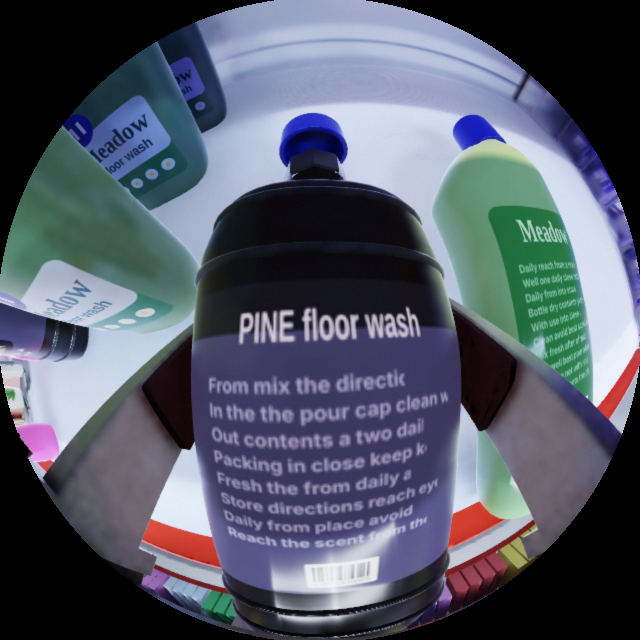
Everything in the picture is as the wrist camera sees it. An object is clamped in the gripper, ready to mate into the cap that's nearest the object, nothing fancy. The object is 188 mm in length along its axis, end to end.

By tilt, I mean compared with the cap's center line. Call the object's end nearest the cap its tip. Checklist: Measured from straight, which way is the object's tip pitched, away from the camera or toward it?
The tip is pitched 9.0° away from the camera.
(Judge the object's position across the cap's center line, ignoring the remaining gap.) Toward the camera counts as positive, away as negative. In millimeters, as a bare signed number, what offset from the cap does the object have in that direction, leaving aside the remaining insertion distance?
-3
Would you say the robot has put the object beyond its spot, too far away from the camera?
Yes
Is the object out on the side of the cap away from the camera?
Yes
